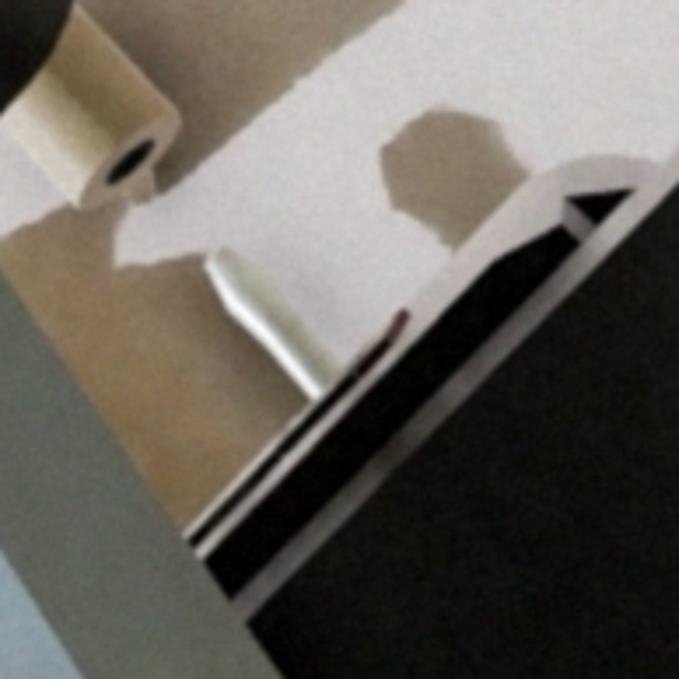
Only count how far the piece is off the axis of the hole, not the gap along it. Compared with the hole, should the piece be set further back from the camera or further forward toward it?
Further forward

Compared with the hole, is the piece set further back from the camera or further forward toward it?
Further back
